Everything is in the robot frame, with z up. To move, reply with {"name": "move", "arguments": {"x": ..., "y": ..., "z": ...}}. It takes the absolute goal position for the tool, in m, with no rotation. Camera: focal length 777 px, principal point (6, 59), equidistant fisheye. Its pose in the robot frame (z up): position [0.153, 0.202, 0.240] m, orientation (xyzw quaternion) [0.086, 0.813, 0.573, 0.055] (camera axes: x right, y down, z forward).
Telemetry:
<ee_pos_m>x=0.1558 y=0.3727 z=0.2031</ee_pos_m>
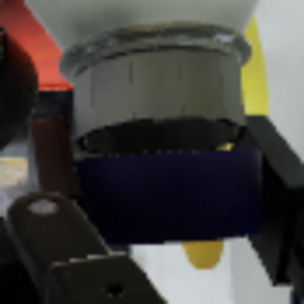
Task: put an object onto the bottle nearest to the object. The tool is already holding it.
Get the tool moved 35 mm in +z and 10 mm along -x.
{"name": "move", "arguments": {"x": 0.1458, "y": 0.3727, "z": 0.2381}}
